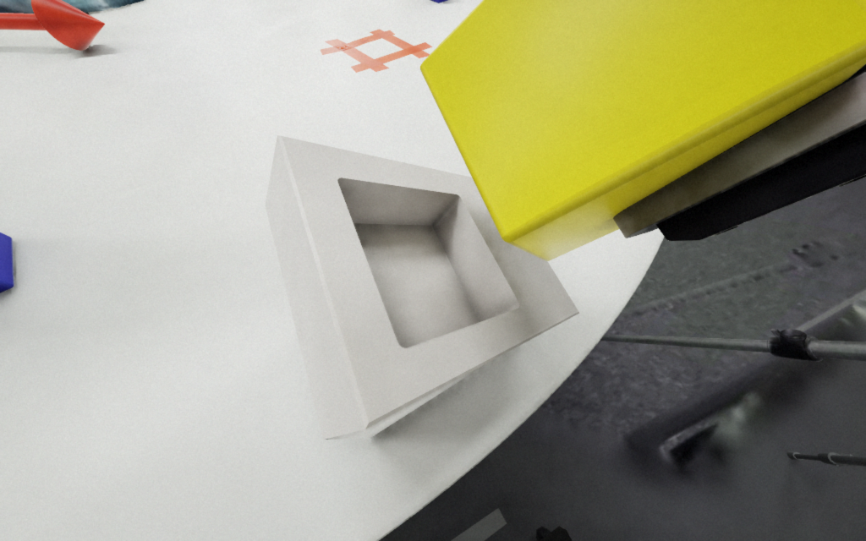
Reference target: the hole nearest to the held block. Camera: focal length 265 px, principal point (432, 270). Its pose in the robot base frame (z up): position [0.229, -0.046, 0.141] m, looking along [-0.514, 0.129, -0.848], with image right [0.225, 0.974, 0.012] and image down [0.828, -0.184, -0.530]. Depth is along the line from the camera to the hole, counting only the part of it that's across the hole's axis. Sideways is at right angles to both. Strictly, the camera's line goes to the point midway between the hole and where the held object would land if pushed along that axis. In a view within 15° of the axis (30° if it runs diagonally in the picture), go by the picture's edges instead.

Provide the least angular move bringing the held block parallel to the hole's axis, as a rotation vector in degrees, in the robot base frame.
[19, 0, -1]
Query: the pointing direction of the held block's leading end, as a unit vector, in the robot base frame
[-0.05, -0.78, -0.63]
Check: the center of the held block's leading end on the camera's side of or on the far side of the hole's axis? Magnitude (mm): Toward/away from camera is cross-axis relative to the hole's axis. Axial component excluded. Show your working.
Leading end at (493, 182), hole at (438, 249)
Gap along the axis ≈ 21.4 mm
Pushed straight in, it lands at (450, 226)
Its miss has a component of 24.2 px away from the camera
Scale that way ≈ 1.78 px/mm
Offset = 24.2 / 1.78 = 13.6 mm
Final answer: Far side, 13.6 mm
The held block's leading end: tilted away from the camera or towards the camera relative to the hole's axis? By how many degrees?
Towards, 14 degrees
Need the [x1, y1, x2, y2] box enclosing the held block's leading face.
[416, 63, 545, 263]
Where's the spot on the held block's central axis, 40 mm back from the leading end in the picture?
(648, 78)
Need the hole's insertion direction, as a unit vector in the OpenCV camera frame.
[-0.54, 0.50, 0.68]
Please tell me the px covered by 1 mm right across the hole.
3.2
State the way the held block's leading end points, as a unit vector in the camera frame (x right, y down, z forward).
[-0.78, 0.44, 0.46]
